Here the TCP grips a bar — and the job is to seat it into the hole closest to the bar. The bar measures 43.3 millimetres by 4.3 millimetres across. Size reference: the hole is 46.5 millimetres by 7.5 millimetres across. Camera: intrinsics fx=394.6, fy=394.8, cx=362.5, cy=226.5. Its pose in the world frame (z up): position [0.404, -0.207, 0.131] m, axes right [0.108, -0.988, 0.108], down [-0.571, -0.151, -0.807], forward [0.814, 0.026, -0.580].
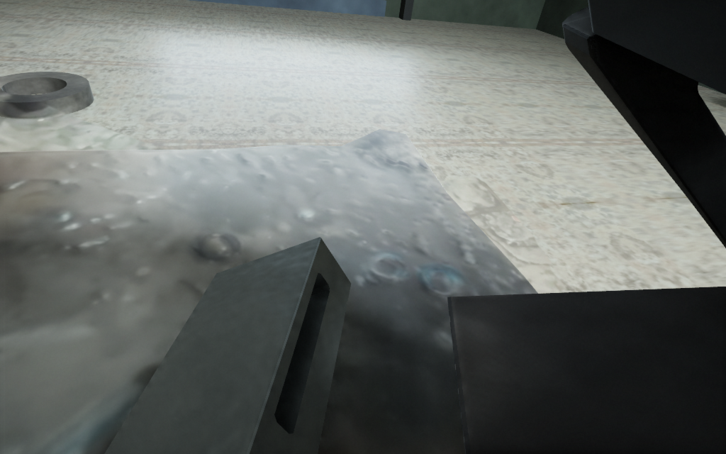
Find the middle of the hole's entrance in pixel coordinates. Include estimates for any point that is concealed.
[307, 339]
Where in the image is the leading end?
[454, 370]
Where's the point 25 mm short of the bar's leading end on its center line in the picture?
[576, 368]
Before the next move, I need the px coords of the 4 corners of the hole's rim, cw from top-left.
[318, 270], [330, 287], [292, 437], [273, 418]
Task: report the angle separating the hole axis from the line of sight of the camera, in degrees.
58 deg
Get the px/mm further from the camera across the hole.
2.1
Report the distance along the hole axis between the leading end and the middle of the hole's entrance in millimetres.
35.3 mm
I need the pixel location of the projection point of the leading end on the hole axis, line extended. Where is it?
[437, 307]
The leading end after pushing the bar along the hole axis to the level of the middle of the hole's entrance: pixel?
[318, 396]
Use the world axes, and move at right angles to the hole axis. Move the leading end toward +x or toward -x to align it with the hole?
+x
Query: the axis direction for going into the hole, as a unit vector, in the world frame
[0.00, 0.84, -0.54]
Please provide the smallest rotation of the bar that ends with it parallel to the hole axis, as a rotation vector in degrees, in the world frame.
[-17, 0, 0]
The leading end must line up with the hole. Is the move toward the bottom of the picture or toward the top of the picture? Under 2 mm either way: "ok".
up
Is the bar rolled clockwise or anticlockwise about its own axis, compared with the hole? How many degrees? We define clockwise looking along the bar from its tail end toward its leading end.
clockwise, 1 deg
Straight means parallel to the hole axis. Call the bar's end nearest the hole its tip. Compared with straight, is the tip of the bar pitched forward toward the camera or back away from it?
The tip is pitched forward toward the camera.
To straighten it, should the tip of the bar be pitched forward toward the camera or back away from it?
The tip should be pitched back away from the camera.
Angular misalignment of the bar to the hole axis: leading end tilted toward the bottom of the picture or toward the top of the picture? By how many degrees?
up, 11 deg
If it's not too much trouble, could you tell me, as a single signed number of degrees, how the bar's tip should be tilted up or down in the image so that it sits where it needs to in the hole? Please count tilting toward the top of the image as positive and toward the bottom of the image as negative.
-11°
